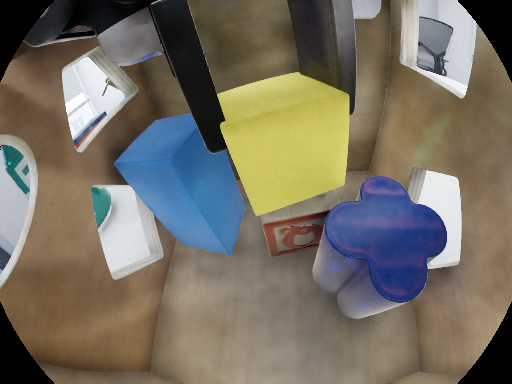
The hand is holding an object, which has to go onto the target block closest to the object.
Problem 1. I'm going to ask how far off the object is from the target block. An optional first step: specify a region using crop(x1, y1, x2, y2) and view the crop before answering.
crop(150, 40, 370, 260)
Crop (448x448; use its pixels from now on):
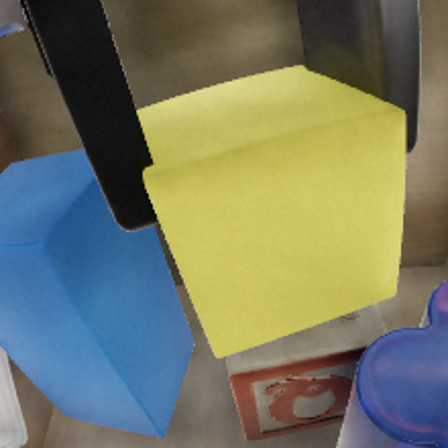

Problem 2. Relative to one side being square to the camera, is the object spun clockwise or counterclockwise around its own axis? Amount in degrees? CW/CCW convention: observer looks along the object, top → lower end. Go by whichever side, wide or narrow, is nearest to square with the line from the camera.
13° counterclockwise

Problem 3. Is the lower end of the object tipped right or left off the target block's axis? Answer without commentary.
right

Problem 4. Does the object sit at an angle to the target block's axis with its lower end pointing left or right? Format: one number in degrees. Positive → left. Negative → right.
-4

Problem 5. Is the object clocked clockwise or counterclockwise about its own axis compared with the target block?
counterclockwise

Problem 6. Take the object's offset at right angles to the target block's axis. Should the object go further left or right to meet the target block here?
right

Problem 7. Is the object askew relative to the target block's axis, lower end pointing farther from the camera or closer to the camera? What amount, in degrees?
1° closer

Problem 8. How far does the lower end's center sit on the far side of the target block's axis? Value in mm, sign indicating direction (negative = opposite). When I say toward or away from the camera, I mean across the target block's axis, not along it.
-1.2
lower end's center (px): [278, 268]
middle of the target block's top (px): [294, 295]
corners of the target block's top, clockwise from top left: [210, 259], [340, 234], [396, 341], [228, 377]
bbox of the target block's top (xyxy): [210, 234, 396, 377]
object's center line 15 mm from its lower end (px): [265, 195]
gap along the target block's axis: 8.4 mm
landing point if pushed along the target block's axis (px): [281, 300]
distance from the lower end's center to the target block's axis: 2.8 mm
